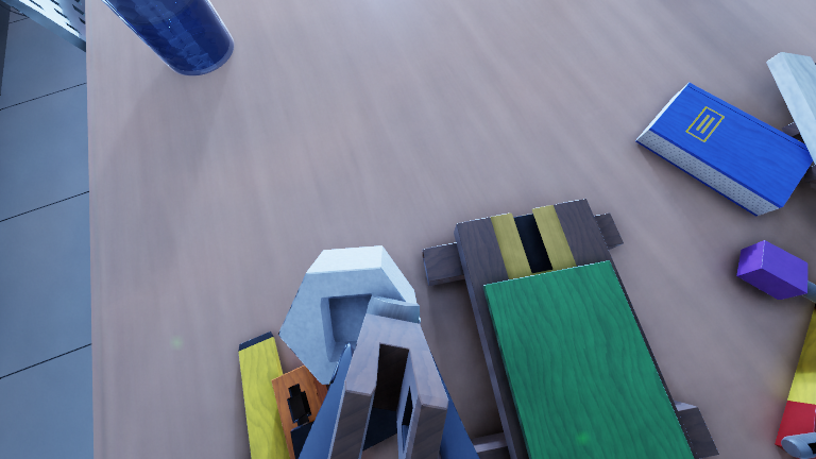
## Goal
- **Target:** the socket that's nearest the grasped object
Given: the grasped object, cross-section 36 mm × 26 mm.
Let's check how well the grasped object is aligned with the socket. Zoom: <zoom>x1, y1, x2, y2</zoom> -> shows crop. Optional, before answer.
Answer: <zoom>250, 169, 540, 459</zoom>
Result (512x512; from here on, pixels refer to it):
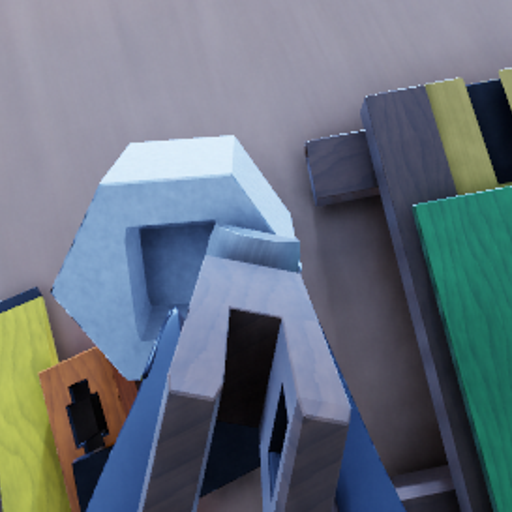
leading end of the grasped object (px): (244, 292)
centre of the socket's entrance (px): (177, 281)
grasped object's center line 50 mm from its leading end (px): (244, 376)
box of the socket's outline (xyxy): [122, 219, 228, 341]
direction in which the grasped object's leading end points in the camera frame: [-0.07, 0.04, 1.00]
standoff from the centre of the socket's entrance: 6 mm
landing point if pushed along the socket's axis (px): (244, 280)
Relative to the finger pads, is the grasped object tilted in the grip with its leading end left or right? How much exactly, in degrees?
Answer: 0°
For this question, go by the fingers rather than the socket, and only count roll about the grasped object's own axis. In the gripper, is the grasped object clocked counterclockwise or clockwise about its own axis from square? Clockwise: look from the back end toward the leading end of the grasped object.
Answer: clockwise
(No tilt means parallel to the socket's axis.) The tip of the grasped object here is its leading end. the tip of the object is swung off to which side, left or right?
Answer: right
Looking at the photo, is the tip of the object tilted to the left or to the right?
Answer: To the right.
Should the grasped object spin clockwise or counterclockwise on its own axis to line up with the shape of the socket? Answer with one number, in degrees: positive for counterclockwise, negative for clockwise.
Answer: 16
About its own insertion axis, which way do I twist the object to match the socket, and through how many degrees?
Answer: Counterclockwise, through 16 degrees.
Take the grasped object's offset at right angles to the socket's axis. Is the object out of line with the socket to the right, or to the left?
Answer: right
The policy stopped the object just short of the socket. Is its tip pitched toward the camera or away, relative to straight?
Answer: Its tip is pitched away from the camera.
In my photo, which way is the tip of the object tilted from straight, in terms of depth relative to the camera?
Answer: Away from the camera
